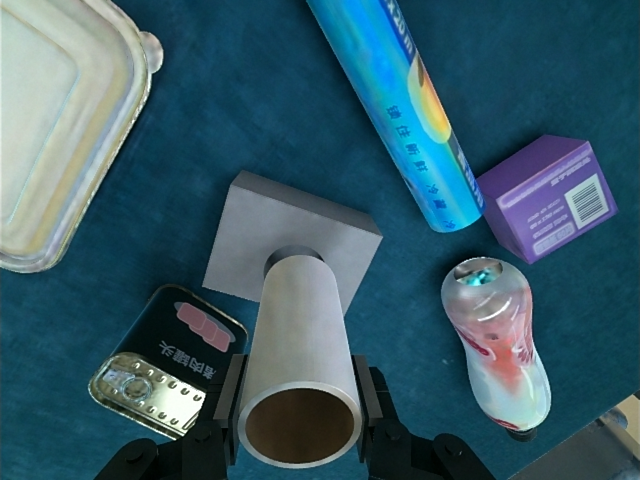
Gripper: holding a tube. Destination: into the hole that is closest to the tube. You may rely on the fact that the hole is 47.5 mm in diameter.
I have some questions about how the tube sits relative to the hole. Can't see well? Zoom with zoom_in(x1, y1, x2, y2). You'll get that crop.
zoom_in(150, 80, 490, 420)
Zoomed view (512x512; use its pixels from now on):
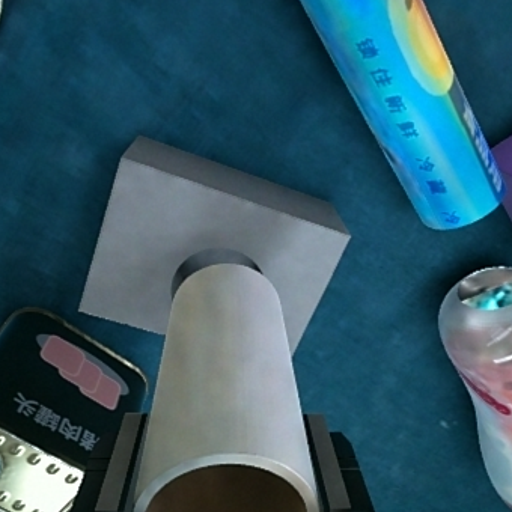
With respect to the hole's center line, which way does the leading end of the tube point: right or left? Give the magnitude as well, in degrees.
left, 0.1 degrees
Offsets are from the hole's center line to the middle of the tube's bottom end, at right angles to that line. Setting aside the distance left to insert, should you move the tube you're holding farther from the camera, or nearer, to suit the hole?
Farther
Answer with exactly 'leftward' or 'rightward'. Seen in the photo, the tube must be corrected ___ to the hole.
leftward
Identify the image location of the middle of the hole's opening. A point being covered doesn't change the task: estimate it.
(218, 291)
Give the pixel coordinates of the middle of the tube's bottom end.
(226, 313)
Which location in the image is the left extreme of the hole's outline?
(170, 290)
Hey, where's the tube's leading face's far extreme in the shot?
(225, 358)
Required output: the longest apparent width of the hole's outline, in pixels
95 px
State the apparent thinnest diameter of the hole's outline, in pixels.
83 px
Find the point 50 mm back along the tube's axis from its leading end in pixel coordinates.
(226, 393)
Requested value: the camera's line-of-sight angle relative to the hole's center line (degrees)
29.5 degrees
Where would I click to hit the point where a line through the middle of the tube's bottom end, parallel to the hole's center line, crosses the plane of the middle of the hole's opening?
(226, 274)
